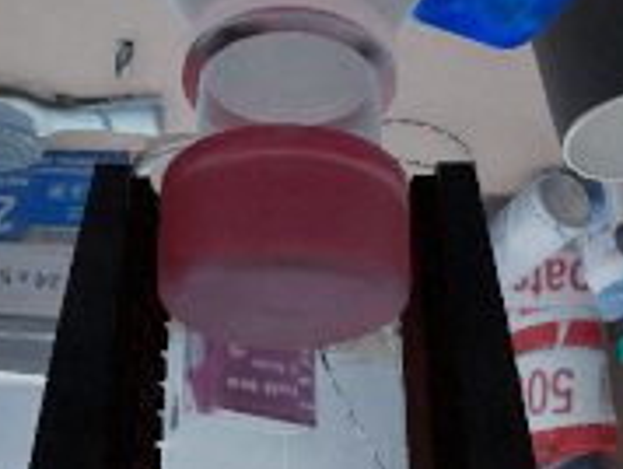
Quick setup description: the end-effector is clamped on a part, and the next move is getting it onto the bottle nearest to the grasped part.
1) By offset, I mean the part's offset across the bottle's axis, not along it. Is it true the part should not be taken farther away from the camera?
No
